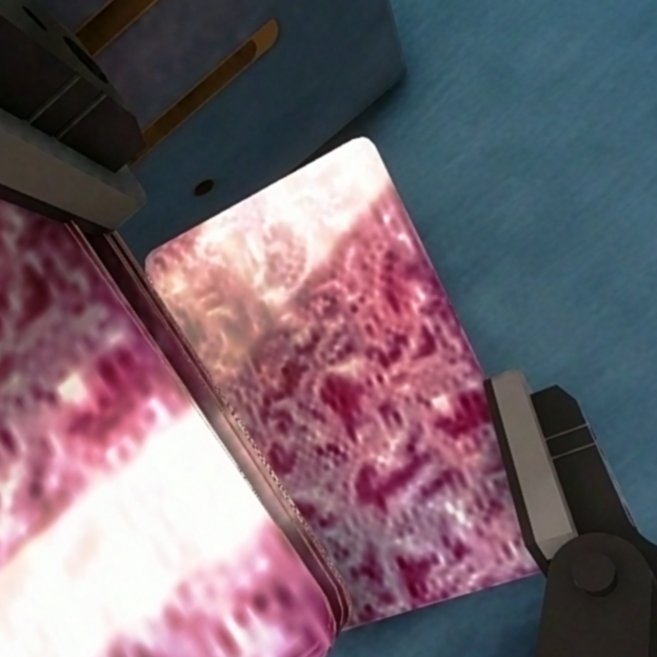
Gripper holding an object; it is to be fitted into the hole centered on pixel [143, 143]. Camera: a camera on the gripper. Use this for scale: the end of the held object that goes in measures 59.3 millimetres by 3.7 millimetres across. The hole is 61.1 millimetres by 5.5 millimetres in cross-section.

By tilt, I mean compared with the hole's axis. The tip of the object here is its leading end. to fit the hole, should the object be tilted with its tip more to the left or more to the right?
left

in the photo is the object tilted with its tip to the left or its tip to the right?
right

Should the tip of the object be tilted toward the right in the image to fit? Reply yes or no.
no

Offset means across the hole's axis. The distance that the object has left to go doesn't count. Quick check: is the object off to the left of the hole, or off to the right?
It's off to the right.

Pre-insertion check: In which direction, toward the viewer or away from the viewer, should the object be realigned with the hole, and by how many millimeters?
Toward the viewer, 8.9 mm

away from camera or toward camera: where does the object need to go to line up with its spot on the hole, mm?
toward camera, 8.9 mm

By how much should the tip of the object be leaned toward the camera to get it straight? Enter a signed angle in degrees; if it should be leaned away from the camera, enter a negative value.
-12°

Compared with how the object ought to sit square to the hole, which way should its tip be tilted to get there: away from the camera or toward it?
Away from the camera
